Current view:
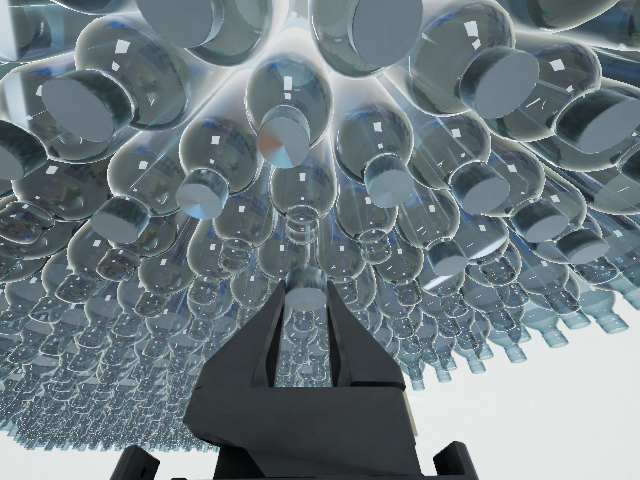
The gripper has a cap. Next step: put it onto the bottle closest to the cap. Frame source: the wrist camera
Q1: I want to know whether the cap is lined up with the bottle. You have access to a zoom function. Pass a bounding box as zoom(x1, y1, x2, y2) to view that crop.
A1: zoom(260, 210, 380, 330)
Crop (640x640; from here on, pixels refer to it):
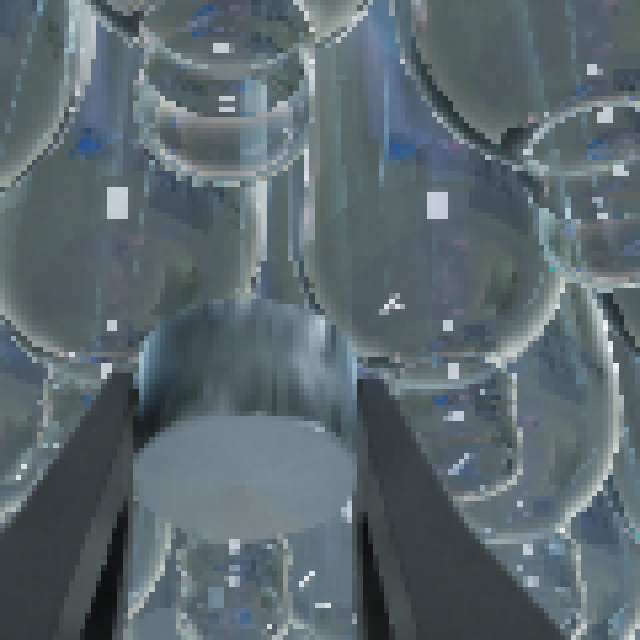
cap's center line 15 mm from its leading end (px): [245, 468]
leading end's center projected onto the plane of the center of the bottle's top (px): [249, 190]
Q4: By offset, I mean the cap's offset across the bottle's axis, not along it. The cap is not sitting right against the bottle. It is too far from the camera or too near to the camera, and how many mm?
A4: Too far from the camera, by 12.6 mm.
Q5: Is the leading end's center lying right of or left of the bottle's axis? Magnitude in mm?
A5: right, 3.6 mm
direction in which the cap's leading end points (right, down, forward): [-0.02, -0.71, 0.71]
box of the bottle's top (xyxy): [135, 61, 311, 188]
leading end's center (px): [248, 366]
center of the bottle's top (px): [224, 127]
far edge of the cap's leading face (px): [246, 427]
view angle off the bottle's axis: 44 degrees
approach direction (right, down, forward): [-0.04, -0.71, 0.70]
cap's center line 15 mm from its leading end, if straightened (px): [247, 468]
